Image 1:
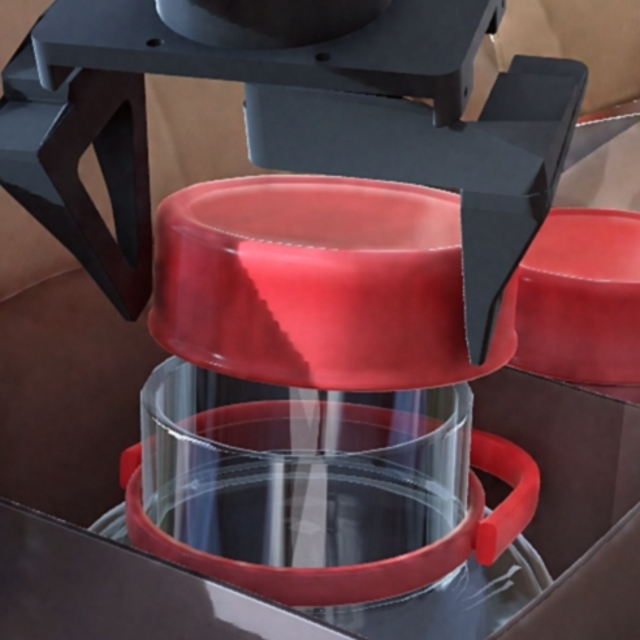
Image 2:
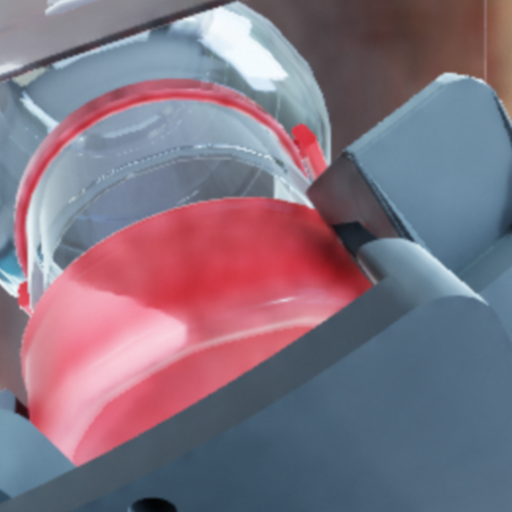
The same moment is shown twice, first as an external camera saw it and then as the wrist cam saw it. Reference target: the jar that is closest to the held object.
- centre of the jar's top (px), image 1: (308, 387)
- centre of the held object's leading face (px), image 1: (333, 331)
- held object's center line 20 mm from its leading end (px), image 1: (337, 266)
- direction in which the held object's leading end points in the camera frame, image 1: [-0.07, 0.95, 0.30]
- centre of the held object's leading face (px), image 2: (206, 347)
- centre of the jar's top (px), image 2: (190, 291)
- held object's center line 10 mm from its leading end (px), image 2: (215, 372)
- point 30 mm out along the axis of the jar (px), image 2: (216, 358)
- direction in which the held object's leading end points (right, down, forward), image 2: [-0.22, -0.46, 0.86]
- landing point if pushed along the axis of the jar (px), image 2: (194, 315)
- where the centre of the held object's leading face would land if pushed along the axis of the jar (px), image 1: (332, 378)

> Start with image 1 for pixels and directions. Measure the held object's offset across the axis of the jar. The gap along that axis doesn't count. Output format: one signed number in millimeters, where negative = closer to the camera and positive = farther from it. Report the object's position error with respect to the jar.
7.7

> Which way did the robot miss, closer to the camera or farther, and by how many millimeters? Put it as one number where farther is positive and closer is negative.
+7.7 mm

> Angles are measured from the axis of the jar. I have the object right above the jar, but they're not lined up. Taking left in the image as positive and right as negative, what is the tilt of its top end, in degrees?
-2°

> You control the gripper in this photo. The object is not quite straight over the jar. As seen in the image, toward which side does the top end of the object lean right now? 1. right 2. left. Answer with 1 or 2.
1

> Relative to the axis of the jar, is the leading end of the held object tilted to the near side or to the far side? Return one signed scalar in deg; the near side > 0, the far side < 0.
3

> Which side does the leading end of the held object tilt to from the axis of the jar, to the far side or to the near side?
near side
